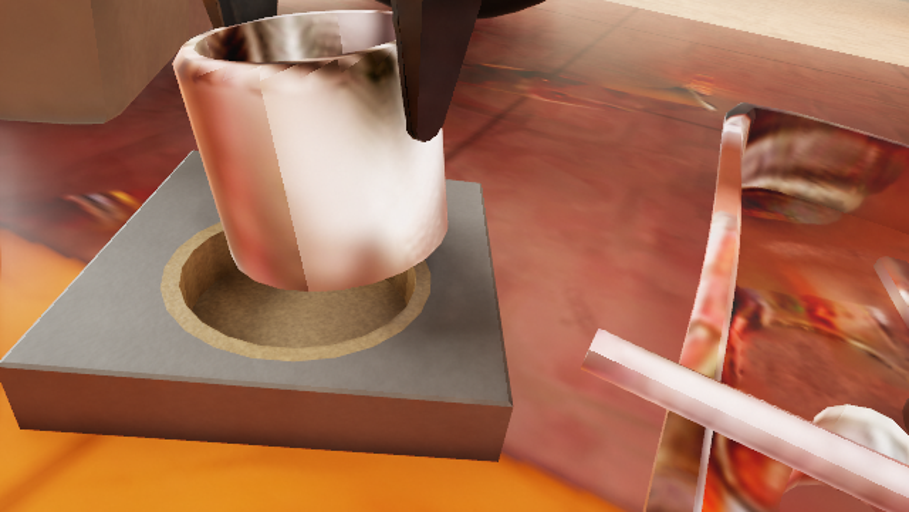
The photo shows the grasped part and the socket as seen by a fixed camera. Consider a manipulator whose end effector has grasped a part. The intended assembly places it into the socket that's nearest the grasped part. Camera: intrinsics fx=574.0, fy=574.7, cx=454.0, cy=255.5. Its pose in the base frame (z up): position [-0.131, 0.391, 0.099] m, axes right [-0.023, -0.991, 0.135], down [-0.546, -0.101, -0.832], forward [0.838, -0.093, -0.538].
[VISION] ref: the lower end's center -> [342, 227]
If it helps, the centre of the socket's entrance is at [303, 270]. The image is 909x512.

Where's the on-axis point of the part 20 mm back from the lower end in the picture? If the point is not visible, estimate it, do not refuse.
[328, 152]
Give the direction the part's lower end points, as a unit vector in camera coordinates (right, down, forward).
[0.05, 0.84, 0.54]
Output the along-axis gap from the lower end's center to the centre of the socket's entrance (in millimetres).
7.5
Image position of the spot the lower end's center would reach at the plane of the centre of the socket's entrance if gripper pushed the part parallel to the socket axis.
[341, 253]
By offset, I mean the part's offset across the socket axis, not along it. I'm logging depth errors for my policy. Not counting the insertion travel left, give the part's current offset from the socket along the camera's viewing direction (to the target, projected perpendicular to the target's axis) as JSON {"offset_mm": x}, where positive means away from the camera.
{"offset_mm": 7.8}
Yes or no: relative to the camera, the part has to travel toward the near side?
Yes
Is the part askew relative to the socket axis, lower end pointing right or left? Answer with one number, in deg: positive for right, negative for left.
10.6
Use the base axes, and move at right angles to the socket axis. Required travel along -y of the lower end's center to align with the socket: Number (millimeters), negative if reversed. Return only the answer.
-7.7
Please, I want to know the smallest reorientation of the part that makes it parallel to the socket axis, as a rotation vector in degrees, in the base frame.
[11, 0, 0]
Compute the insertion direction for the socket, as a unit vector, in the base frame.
[0.00, 0.00, -1.00]
